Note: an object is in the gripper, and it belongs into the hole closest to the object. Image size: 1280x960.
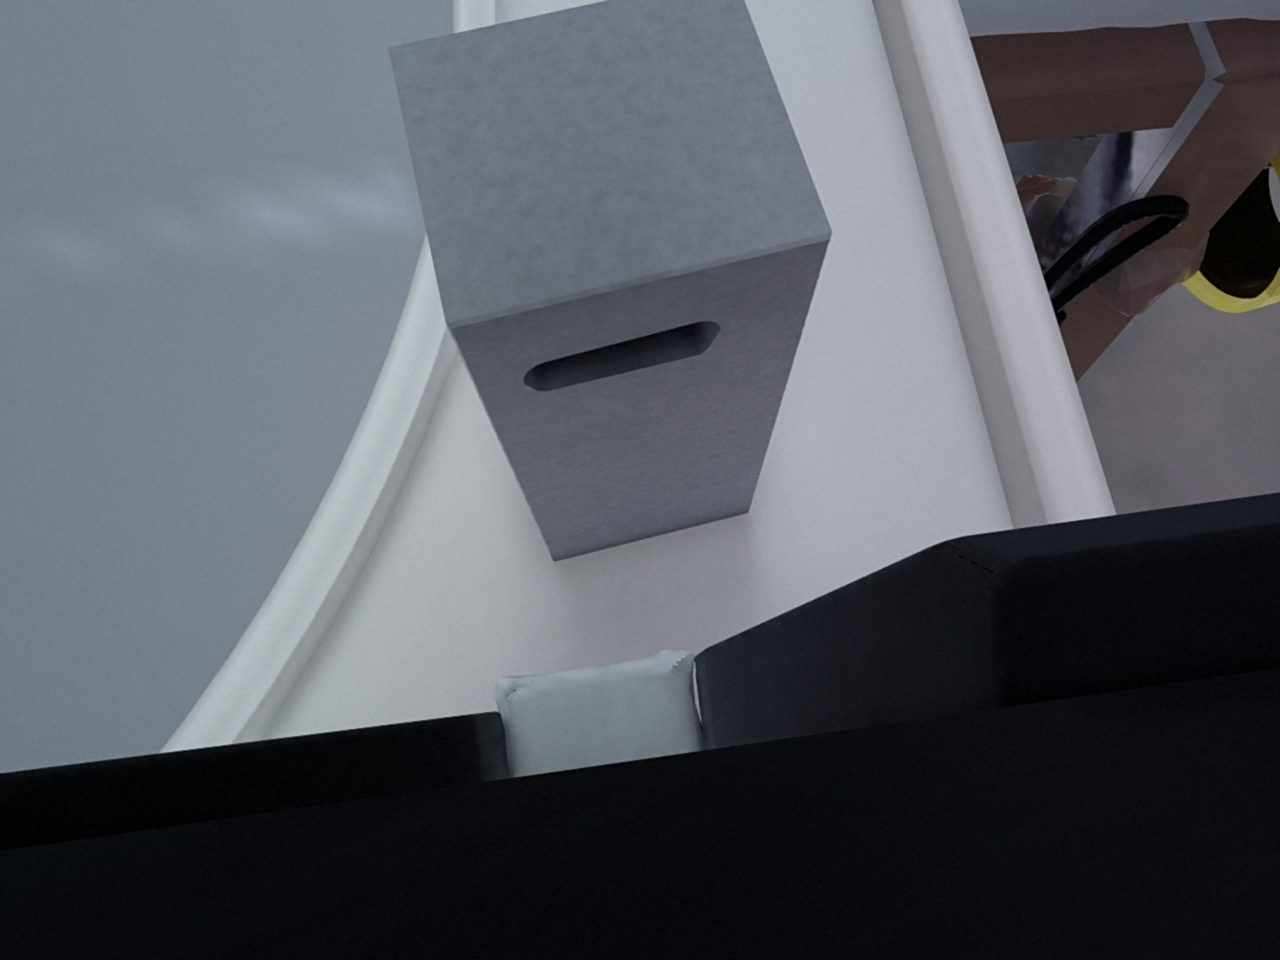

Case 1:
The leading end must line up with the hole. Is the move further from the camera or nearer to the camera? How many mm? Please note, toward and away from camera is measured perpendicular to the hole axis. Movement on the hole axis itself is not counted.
2.4 mm nearer

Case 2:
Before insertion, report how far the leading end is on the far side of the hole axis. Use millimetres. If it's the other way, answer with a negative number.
2.4

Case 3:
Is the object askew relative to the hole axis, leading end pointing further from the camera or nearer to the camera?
nearer

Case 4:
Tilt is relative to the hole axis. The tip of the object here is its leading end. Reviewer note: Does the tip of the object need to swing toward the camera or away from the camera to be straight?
The tip needs to swing 6° away from the camera.

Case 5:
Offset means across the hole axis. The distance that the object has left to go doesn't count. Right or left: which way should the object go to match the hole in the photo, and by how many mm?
Right, 11.9 mm

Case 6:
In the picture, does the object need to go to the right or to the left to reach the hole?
It needs to go to the right.

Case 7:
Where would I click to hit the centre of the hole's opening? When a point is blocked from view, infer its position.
[622, 357]

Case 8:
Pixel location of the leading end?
[592, 659]

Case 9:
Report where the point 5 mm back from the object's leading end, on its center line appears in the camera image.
[598, 706]

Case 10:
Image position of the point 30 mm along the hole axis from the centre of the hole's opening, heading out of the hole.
[688, 596]

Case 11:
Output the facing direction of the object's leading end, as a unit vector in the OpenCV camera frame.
[-0.14, -0.96, 0.23]

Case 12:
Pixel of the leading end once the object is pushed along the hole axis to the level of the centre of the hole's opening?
[528, 390]

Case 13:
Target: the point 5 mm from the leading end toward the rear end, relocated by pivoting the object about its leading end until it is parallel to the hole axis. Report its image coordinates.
[602, 704]

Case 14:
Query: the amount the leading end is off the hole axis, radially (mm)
12.2

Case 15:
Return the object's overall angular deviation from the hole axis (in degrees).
9
